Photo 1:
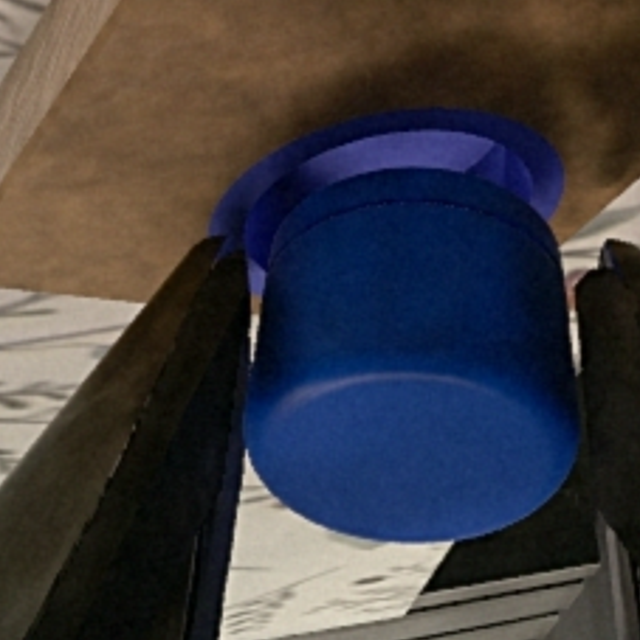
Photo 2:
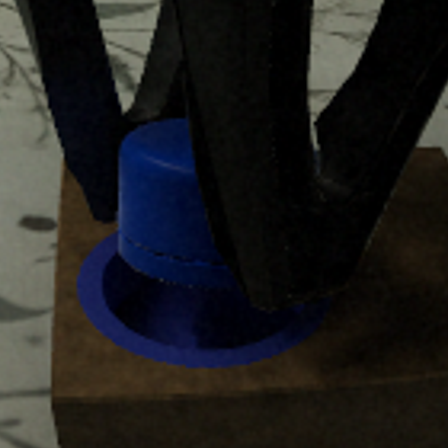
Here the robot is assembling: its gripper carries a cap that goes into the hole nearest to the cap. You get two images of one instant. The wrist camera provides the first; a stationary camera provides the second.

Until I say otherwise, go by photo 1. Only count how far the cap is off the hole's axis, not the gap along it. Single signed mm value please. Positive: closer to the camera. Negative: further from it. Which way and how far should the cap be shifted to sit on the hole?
-1.5

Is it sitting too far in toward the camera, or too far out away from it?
Too far in toward the camera

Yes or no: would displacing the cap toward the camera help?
No

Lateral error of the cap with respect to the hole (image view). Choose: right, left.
Right

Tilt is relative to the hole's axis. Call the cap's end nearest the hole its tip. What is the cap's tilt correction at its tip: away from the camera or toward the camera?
The tip needs 11° toward the camera.

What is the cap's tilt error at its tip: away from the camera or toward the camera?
The tip is off by 11° away from the camera.

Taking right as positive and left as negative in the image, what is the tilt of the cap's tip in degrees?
10°
